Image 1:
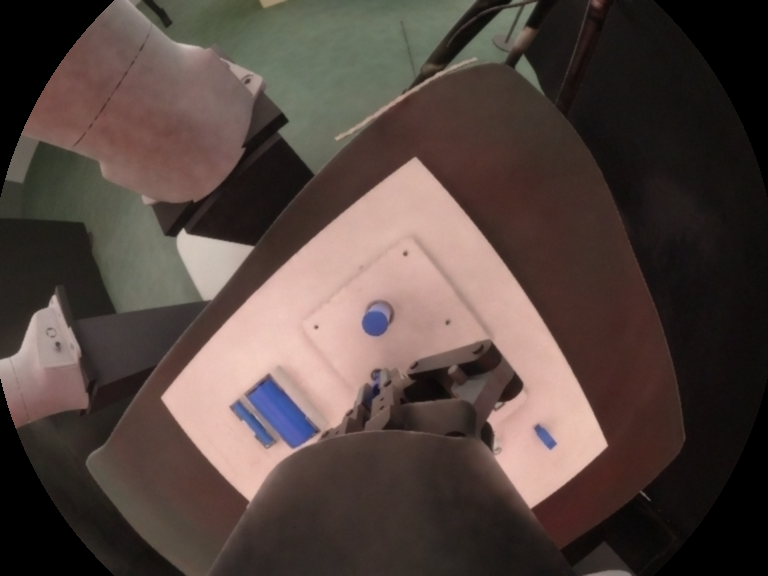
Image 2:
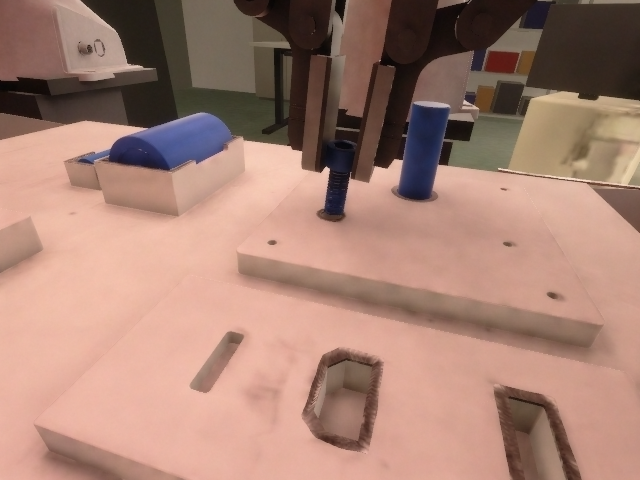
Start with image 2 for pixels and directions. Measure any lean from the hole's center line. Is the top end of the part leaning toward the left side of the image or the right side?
Right side
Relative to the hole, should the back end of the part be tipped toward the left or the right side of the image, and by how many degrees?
Toward the left side, 4.3 degrees
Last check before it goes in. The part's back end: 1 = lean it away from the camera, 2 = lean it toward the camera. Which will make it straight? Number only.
1
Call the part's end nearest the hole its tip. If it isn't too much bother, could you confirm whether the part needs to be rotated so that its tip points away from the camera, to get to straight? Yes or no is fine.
No
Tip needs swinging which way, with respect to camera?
Toward the camera.
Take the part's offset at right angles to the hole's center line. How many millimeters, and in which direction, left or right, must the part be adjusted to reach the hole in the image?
0.7 mm, left
